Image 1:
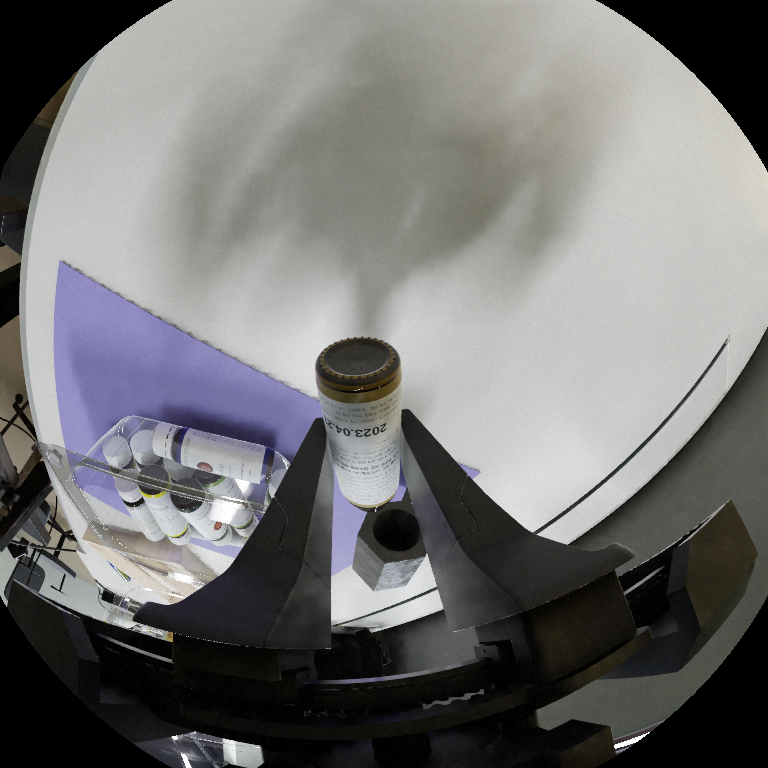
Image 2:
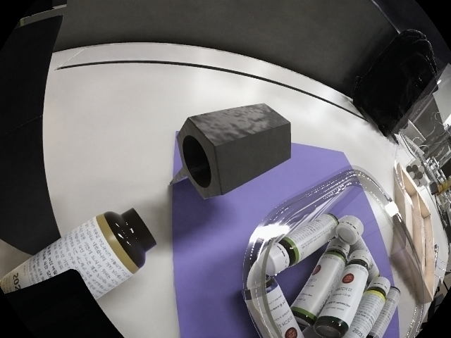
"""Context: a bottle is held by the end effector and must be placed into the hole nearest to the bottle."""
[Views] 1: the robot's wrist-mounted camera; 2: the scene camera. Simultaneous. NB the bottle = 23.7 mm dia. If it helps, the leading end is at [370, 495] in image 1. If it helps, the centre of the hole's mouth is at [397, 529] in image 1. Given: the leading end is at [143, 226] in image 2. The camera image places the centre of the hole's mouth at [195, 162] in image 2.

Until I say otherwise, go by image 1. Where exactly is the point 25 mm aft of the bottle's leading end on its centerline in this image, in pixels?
[366, 460]
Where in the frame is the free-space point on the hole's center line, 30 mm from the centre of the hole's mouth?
[409, 497]
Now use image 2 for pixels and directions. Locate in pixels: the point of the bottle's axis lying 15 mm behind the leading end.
[110, 248]
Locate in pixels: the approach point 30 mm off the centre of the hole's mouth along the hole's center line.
[133, 186]
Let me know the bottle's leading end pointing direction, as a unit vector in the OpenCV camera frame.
[0.66, -0.42, 0.62]
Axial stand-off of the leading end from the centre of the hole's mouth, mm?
33 mm
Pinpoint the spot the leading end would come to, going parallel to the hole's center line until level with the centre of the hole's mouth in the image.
[216, 191]
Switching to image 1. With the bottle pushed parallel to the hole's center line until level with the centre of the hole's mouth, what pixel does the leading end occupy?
[363, 530]
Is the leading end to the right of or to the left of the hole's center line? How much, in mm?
16 mm left
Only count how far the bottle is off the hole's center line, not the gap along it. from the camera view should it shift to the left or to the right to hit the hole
to the right
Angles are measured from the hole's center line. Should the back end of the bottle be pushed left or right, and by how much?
Right, 8°
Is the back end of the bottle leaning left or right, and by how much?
Left, 8°
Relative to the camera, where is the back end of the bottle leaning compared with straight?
Toward the camera
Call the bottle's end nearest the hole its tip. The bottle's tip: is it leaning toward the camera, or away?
away
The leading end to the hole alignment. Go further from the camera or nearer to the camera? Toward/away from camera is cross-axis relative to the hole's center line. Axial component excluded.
further
